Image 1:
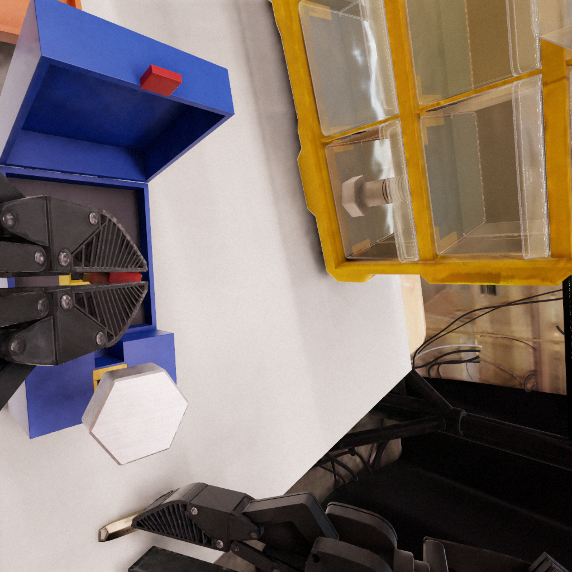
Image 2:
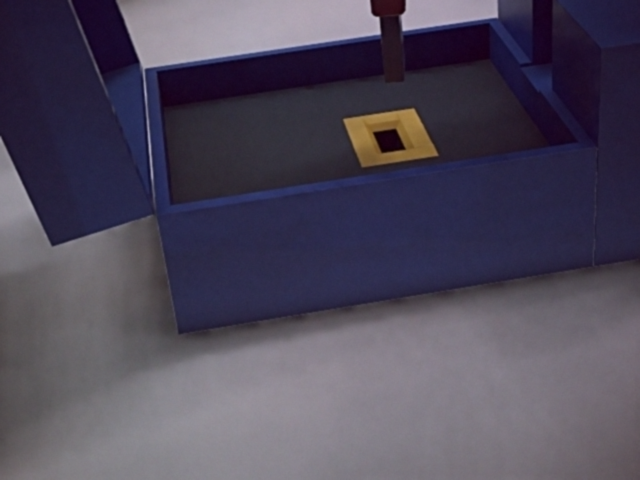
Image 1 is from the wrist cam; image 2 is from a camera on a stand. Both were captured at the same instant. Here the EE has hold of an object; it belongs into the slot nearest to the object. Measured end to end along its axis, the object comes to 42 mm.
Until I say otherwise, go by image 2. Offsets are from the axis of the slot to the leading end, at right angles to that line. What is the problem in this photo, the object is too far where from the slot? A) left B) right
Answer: B

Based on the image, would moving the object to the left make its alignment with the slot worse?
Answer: No

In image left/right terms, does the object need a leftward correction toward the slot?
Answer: Yes

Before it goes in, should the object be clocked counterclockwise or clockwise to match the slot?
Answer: counterclockwise

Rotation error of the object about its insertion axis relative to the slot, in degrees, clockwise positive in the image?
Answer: +13

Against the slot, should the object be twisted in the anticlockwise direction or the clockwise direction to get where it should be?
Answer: anticlockwise

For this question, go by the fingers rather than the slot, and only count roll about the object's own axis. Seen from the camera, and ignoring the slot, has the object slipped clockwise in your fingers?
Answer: Yes

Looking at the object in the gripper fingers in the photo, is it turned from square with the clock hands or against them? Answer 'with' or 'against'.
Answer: with

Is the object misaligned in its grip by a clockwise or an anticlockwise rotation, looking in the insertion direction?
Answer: Clockwise
